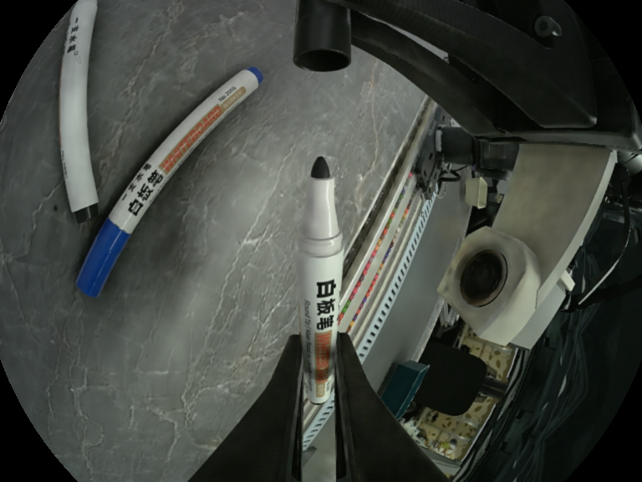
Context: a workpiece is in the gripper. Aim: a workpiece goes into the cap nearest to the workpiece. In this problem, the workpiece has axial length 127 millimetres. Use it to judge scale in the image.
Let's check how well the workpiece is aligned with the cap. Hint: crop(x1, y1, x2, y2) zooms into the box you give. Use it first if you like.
crop(210, 0, 480, 270)
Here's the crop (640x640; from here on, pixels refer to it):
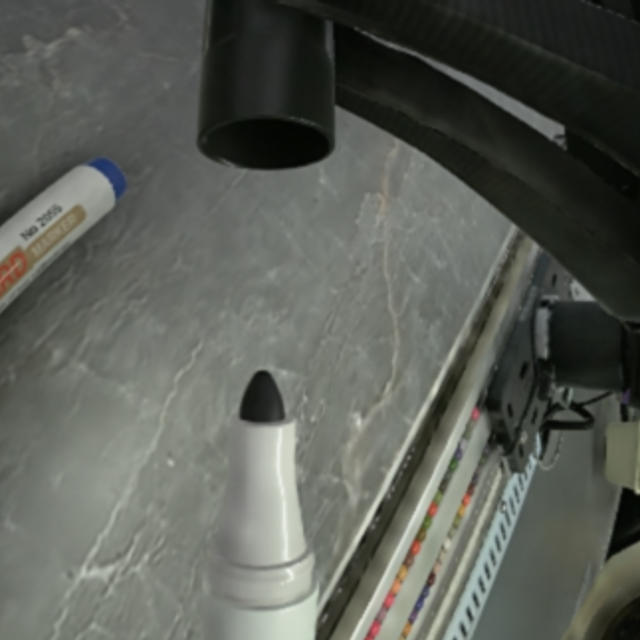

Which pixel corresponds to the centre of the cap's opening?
(265, 146)

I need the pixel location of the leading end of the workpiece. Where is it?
(262, 370)

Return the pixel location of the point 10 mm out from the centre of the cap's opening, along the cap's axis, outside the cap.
(264, 232)

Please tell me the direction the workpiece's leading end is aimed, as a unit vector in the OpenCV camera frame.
[0.01, -0.86, -0.50]

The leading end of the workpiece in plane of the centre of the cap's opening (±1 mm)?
No

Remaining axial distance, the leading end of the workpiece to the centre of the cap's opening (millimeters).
24.3 mm

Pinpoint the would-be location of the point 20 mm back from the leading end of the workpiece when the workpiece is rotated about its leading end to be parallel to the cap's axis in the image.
(259, 564)

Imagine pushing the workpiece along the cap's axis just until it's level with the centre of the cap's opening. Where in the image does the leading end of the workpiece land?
(266, 146)

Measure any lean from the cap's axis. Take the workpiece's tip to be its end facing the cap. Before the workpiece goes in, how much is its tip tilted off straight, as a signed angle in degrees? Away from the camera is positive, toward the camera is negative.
-12.4°
